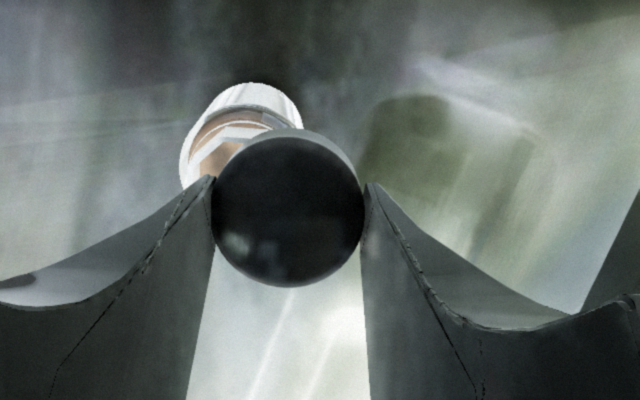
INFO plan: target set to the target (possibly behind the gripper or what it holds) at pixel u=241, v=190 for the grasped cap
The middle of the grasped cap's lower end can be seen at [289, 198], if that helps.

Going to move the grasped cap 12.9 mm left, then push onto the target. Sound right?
Not yet. Tilt the grasped cap's tail end 4 deg right and 4 deg farther from the camera, pivoting on its leading end. Then make that move, and slide it straight on.
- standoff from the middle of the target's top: 8.5 mm
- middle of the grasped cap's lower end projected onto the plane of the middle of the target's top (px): [288, 189]
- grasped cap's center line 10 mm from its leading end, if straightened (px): [290, 209]
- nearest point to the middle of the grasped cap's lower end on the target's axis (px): [239, 199]
